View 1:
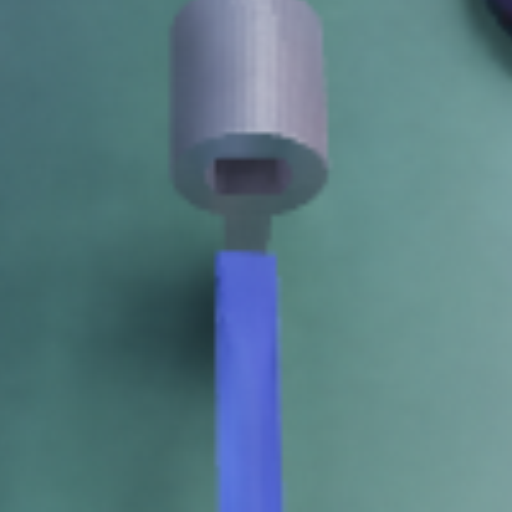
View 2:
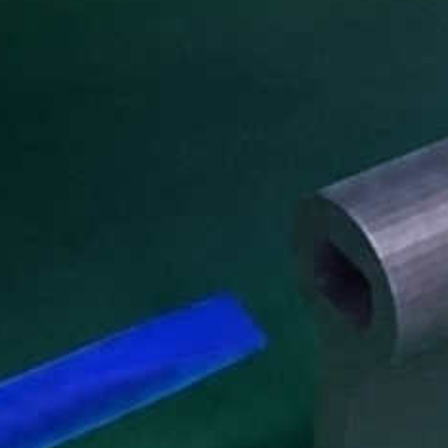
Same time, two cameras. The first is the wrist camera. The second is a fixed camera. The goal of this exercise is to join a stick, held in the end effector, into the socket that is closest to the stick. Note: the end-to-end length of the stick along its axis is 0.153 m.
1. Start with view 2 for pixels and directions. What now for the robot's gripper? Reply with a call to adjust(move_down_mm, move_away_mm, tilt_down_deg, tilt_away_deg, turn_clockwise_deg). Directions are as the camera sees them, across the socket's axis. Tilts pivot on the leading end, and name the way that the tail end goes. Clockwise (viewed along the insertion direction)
adjust(0.7, -0.1, 0, 0, 0)
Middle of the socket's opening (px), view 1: x=249, y=176
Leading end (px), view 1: x=246, y=254
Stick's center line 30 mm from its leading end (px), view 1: x=250, y=451
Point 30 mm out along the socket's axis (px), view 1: x=253, y=363
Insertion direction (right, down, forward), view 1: [0.01, -0.91, 0.42]
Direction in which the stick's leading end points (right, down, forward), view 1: [0.00, -0.91, 0.42]
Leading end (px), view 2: x=248, y=318
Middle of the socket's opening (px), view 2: x=342, y=283
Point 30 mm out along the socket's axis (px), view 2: x=125, y=379
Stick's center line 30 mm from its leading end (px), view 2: x=16, y=420
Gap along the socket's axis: 13.1 mm
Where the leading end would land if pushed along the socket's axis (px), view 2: x=339, y=278
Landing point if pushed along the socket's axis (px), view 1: x=244, y=174
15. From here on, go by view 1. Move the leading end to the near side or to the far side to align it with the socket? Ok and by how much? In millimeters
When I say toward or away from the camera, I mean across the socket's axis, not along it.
Far side, 0.4 mm
